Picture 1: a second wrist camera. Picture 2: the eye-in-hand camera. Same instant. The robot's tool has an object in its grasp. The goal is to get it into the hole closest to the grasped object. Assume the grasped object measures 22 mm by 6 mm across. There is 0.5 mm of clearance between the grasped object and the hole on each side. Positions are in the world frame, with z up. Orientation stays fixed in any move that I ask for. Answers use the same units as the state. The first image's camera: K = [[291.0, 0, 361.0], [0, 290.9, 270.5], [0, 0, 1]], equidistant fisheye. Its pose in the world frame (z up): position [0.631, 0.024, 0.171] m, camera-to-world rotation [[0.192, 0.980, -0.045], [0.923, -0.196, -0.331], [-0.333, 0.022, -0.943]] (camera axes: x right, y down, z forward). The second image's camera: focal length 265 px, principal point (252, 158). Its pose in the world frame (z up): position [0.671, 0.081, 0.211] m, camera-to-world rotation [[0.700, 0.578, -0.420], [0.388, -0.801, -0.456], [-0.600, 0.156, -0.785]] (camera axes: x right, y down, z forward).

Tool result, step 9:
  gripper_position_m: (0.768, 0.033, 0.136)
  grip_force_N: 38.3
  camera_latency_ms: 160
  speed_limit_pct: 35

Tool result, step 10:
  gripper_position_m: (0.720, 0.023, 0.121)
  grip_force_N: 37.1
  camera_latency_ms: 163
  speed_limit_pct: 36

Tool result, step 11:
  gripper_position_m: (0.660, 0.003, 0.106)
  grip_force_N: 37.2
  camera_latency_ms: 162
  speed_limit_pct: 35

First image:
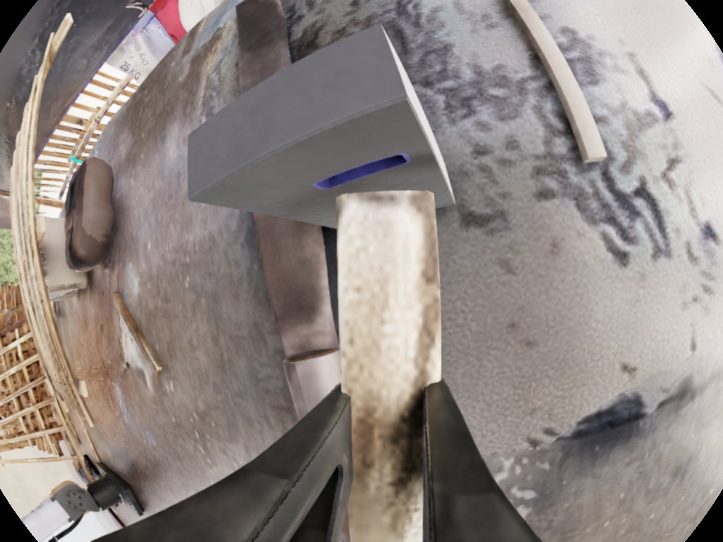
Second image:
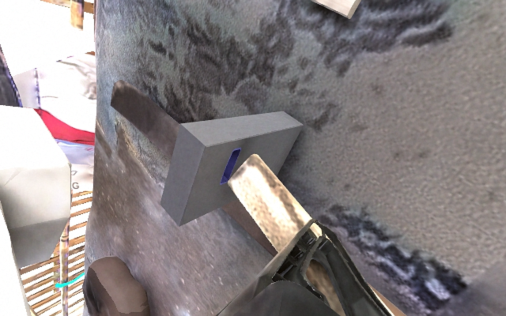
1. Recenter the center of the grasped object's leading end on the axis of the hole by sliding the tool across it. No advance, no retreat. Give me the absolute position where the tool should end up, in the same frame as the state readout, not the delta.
(0.660, -0.002, 0.105)

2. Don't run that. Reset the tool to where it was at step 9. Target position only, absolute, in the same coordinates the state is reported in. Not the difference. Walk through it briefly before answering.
Now at (0.660, 0.003, 0.106)
Move by (0.108, 0.030, 0.030)
x: 0.660 + 0.108 = 0.768
y: 0.003 + 0.030 = 0.033
z: 0.106 + 0.030 = 0.136
=> (0.768, 0.033, 0.136)

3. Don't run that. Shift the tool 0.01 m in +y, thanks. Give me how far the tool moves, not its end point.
(0.000, 0.010, 0.000)
